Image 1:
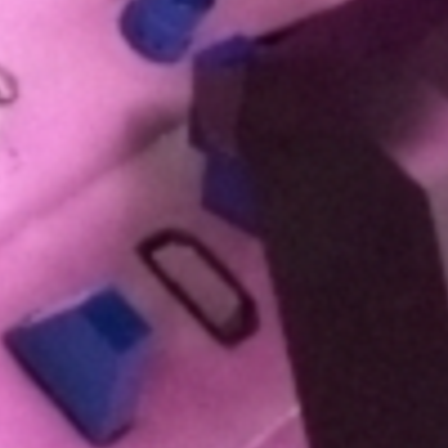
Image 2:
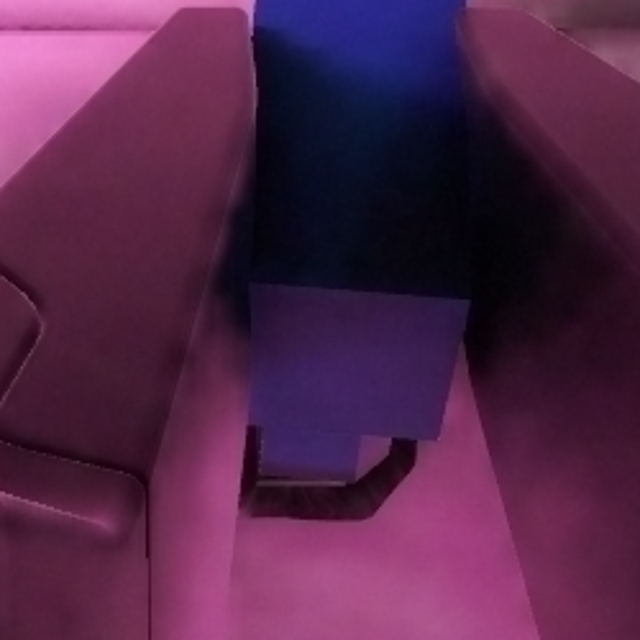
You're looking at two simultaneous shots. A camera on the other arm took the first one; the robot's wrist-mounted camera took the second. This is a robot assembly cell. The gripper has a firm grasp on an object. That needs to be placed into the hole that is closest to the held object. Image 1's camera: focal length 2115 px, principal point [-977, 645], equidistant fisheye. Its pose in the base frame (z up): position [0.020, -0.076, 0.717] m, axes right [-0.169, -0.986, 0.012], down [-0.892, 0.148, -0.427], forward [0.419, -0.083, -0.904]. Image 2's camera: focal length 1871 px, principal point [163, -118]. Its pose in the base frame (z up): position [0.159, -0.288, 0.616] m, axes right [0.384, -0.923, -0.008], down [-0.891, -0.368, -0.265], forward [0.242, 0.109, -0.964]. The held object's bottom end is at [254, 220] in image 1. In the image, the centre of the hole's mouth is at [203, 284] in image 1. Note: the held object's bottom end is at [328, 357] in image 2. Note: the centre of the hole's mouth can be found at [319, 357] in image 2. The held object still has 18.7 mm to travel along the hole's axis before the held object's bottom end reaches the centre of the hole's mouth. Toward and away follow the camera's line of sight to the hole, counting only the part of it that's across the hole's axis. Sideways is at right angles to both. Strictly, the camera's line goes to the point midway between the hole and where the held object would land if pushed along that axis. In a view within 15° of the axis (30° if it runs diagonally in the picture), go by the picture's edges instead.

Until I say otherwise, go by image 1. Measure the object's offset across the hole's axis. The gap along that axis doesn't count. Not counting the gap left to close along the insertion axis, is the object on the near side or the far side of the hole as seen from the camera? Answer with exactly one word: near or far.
near

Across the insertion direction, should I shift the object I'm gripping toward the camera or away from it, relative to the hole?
I should shift it away from the camera.

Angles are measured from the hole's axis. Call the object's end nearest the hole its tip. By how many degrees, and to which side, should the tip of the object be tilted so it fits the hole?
26.5° to the left

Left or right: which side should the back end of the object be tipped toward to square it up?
Right

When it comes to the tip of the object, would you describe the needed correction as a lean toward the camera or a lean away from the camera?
Away

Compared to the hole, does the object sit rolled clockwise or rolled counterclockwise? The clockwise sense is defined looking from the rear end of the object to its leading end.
clockwise

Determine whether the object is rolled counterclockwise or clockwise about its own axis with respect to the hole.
clockwise
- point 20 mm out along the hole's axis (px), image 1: [259, 212]
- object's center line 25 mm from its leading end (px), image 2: [354, 134]
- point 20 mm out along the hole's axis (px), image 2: [342, 350]
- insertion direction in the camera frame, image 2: [0.01, 0.26, 0.96]
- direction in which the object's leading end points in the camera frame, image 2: [0.01, 0.67, 0.74]
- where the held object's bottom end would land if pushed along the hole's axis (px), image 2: [309, 362]
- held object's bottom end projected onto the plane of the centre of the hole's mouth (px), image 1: [202, 288]

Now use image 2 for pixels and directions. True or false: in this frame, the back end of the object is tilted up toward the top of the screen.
True

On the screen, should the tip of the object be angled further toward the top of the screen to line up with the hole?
Yes
